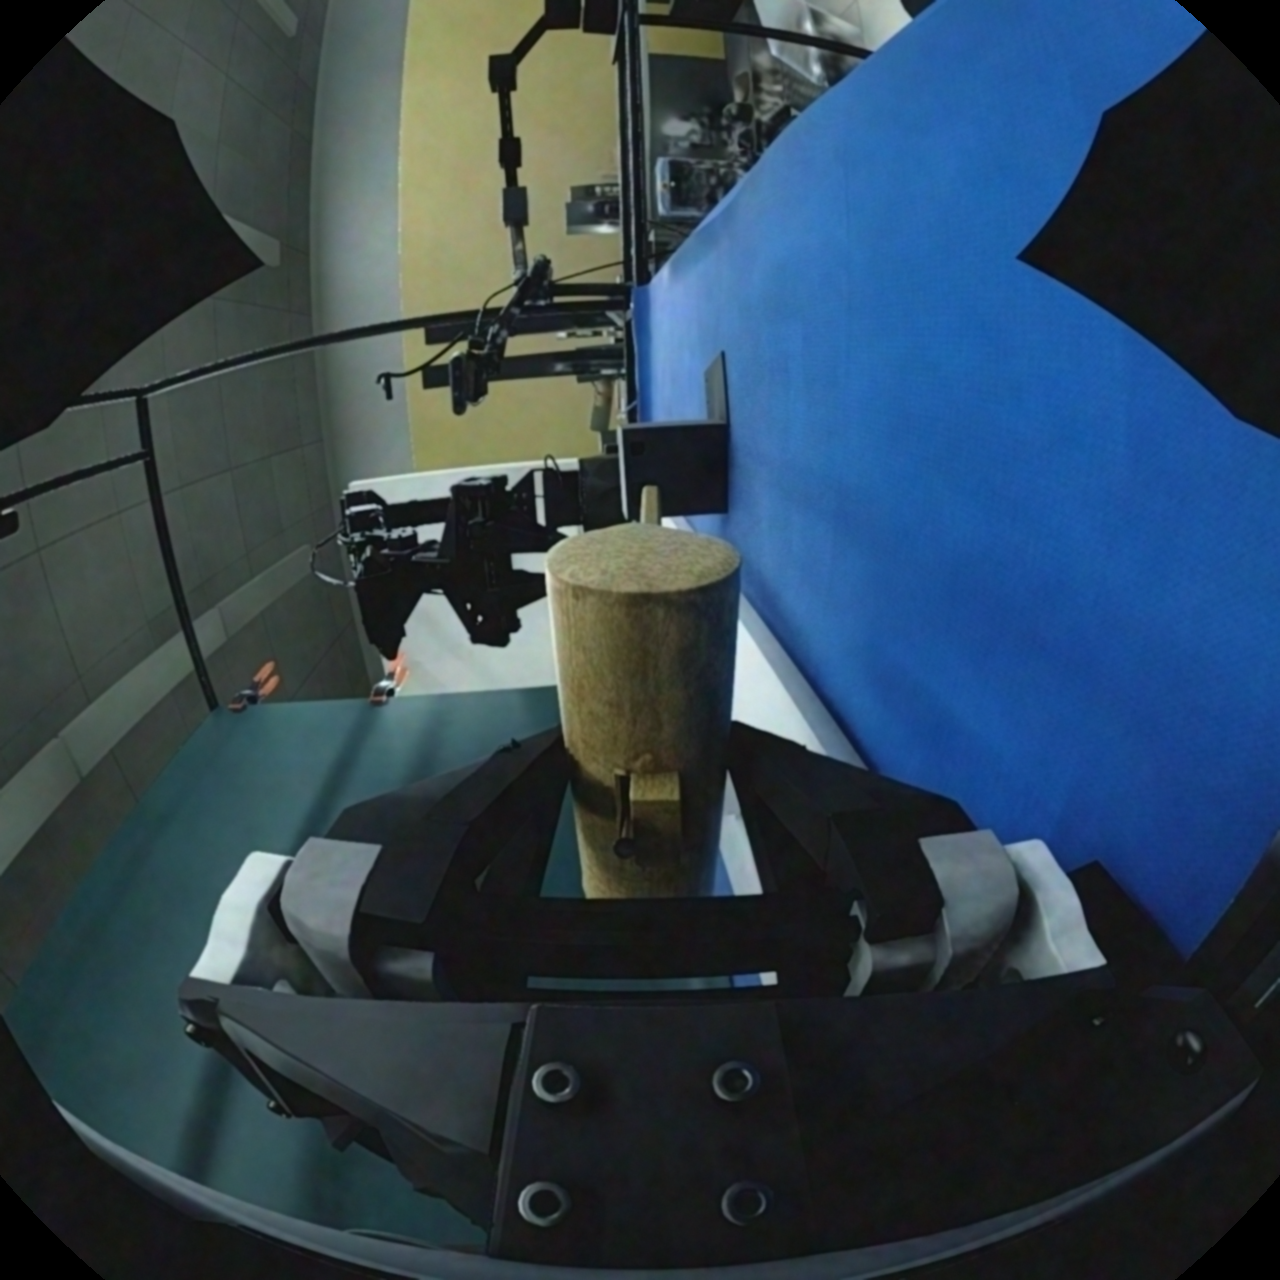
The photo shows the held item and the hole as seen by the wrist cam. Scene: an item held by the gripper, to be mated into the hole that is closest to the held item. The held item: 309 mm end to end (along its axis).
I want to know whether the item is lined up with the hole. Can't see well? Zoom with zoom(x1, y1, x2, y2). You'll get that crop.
zoom(600, 450, 700, 550)
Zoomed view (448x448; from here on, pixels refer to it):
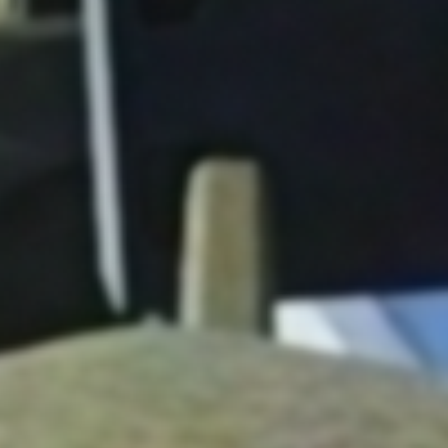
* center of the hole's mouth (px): (181, 199)
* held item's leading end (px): (233, 210)
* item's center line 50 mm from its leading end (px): (234, 297)
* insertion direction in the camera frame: [-0.12, -0.46, 0.88]
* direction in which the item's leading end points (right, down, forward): [0.02, -0.48, 0.88]
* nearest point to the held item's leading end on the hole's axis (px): (204, 242)
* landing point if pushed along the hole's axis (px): (208, 169)
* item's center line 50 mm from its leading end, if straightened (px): (285, 294)
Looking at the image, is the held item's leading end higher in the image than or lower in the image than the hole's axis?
higher
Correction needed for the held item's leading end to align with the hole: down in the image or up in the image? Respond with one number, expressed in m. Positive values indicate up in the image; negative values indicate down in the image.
-0.0051
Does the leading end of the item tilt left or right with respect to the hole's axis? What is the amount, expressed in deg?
right, 8°
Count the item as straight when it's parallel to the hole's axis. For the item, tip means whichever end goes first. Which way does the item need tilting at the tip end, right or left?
Left
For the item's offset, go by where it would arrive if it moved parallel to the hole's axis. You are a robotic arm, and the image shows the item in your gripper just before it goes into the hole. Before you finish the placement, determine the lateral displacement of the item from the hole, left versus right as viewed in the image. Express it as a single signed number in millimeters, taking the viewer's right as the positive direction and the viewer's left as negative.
+4.6 mm
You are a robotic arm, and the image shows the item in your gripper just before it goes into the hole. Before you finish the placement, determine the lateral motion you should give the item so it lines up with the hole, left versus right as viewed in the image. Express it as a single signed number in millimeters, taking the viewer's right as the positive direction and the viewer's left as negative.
-4.6 mm
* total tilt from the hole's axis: 8°
